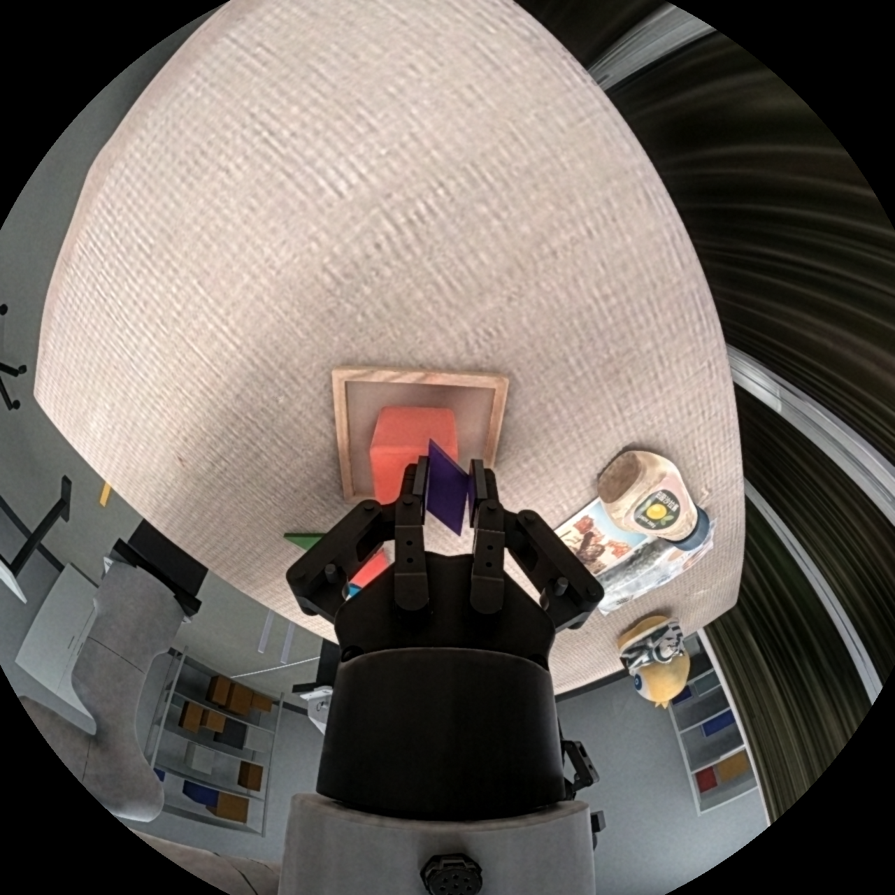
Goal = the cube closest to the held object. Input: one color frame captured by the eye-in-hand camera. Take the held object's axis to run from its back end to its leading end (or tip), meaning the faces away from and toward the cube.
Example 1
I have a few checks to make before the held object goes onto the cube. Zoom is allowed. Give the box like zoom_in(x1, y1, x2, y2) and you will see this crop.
zoom_in(330, 330, 570, 570)
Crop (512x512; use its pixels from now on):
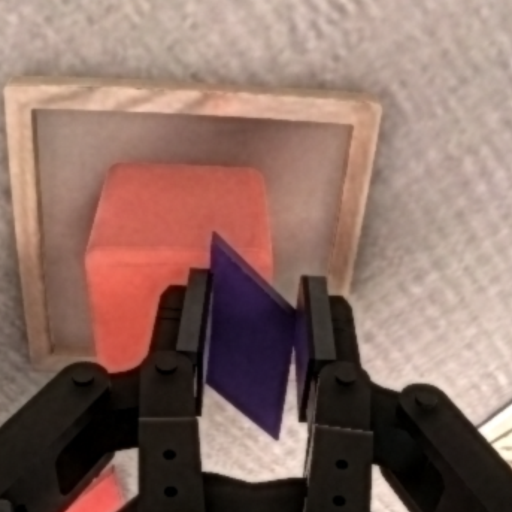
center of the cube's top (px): (179,327)
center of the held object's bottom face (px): (248,340)
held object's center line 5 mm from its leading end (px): (248,351)
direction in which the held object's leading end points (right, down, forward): [0.01, -0.55, 0.83]
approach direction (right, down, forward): [-0.04, -0.55, 0.83]
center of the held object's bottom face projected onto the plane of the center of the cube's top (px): (248,336)
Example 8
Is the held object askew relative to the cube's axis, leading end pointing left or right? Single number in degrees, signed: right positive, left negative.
3.1
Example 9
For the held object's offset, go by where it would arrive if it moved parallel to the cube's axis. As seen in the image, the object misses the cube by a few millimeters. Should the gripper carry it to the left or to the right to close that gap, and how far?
To the left, 21 mm
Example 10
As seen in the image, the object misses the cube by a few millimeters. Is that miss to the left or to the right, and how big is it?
To the right, 21 mm
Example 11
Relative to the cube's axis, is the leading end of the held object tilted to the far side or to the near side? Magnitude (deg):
near side, 0.2°
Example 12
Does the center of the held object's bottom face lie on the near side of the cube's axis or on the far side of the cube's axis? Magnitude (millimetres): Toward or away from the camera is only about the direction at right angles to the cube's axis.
far side, 3 mm
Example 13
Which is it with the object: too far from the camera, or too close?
Too far from the camera, 3 mm.
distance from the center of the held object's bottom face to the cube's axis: 21 mm
